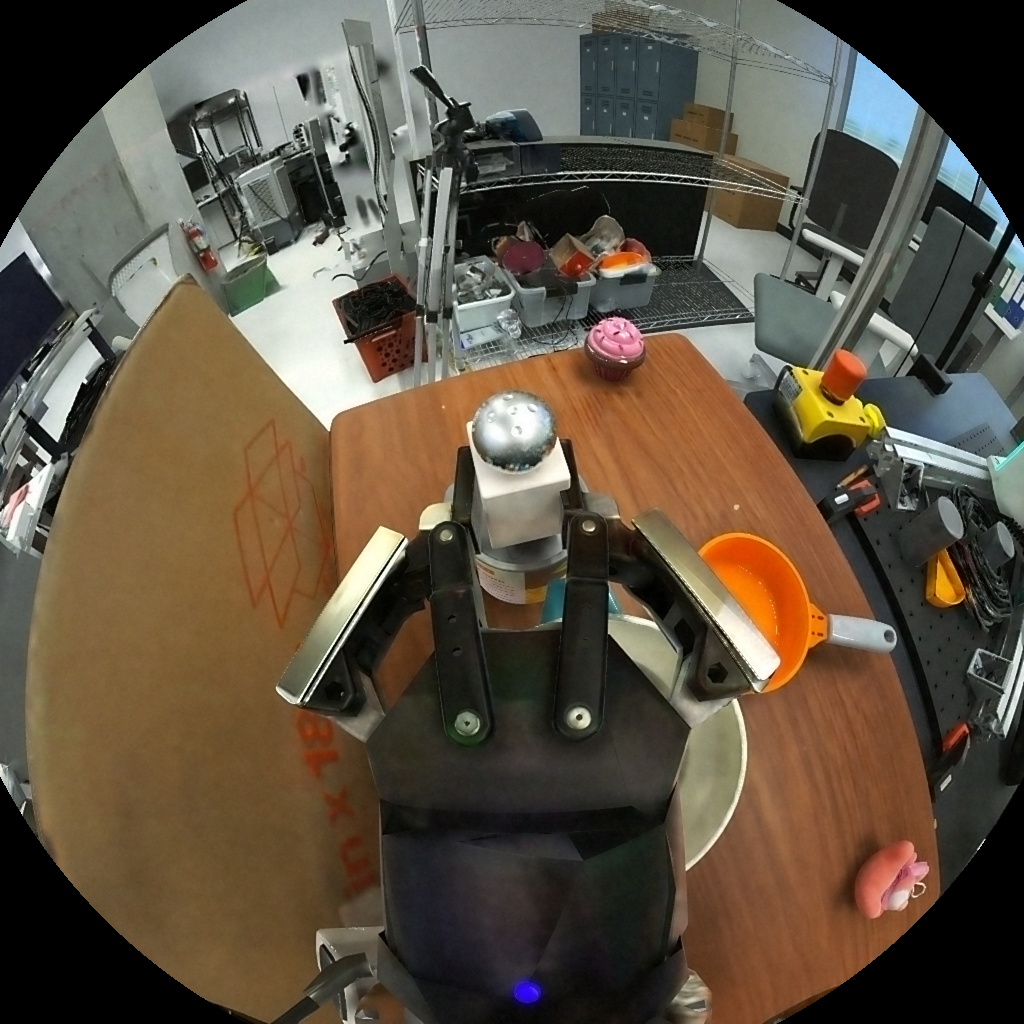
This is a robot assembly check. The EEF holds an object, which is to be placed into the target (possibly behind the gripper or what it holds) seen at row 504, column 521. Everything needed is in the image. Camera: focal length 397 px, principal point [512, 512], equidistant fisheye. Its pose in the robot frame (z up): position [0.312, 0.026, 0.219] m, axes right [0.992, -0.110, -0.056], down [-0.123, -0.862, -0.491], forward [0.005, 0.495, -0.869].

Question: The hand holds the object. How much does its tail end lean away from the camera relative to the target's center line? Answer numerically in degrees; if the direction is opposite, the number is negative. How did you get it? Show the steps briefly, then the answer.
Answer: If it were straight, the object would be seen about 30° from end-on
It's seen about 19° from end-on
Its tail end leans 30 - 19 = 11° closer to the camera, so its lower end points farther from the camera
Answer: -11
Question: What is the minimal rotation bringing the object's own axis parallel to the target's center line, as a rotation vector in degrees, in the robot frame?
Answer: [-11, 1, 0]
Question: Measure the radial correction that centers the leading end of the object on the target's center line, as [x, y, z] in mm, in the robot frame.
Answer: [0.3, 2.6, 0.0]
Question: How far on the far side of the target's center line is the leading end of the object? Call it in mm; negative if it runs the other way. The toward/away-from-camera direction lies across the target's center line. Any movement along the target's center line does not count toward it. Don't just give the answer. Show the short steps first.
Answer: Lower end at [521, 505], target at [521, 504]
Gap along the axis ≈ 4.2 mm
Pushed straight in, it lands at [522, 509]
Its miss has a component of 4.9 px closer to the camera
Scale that way ≈ 1.86 px/mm
Offset = 4.9 / 1.86 = 2.6 mm
Answer: -2.6
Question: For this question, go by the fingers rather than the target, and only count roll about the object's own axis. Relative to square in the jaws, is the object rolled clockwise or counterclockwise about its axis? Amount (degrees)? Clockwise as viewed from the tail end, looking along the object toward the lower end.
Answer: 10° counterclockwise
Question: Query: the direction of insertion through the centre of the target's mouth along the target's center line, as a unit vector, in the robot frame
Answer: [0.00, 0.00, -1.00]
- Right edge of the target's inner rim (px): [584, 500]
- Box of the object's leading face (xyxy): [477, 462, 568, 550]
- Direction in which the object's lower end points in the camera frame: [0.06, 0.31, 0.95]
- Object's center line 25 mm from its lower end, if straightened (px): [519, 473]
